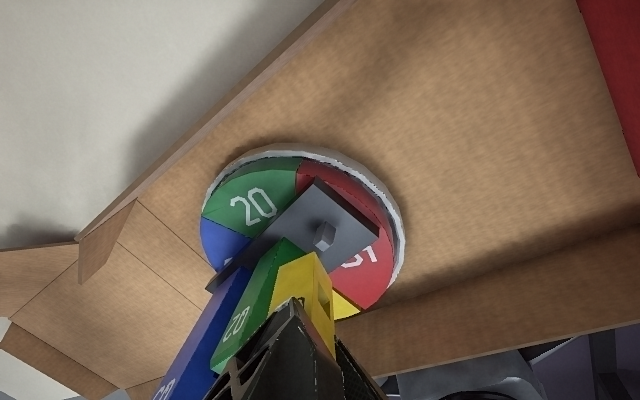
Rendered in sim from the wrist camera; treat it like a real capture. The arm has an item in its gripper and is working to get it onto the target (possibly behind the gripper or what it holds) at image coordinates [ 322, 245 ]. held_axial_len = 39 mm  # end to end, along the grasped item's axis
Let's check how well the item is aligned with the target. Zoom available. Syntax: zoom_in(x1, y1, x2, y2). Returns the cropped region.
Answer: zoom_in(230, 190, 380, 340)
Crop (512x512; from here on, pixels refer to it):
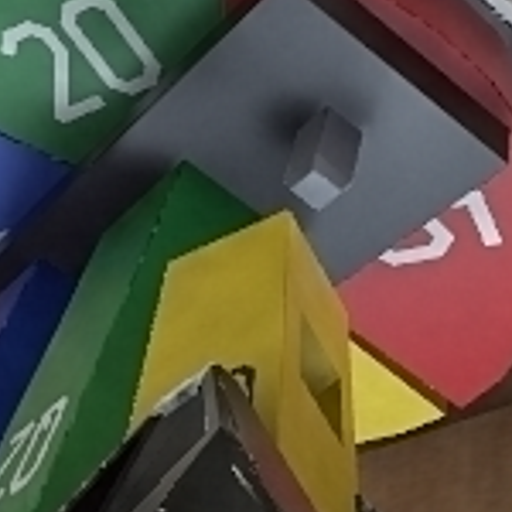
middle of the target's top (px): x=315, y=191
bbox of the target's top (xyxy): [283, 165, 347, 215]
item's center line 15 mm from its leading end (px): x=250, y=381
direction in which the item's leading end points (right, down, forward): [0.00, -0.33, 0.94]
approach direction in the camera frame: [0.18, -0.53, 0.83]
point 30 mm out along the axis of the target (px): x=265, y=384
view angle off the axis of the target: 42.3°
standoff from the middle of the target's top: 23.8 mm
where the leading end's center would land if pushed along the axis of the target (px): x=300, y=145
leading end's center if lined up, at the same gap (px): x=277, y=337
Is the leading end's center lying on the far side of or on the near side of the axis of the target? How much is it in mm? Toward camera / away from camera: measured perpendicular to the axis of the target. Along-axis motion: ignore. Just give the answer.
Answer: near side, 6.6 mm
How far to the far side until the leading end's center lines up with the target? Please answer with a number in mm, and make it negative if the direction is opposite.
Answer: 6.6
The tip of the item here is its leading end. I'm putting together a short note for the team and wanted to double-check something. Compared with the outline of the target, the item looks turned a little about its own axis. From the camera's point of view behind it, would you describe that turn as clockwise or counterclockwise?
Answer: Clockwise
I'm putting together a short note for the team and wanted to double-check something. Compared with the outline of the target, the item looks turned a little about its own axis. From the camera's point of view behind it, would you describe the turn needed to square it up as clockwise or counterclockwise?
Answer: Counterclockwise
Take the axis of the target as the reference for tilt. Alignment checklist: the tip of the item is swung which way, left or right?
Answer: left
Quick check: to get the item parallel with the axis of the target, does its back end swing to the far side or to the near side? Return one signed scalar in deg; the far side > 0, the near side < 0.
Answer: 15.5
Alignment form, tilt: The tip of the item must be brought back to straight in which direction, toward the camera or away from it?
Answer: The tip must be brought back 15.5° toward the camera.
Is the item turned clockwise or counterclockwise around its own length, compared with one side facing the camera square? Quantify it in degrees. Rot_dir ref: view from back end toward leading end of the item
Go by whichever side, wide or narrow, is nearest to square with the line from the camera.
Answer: counterclockwise, 31.5°
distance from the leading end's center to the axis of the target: 7.3 mm
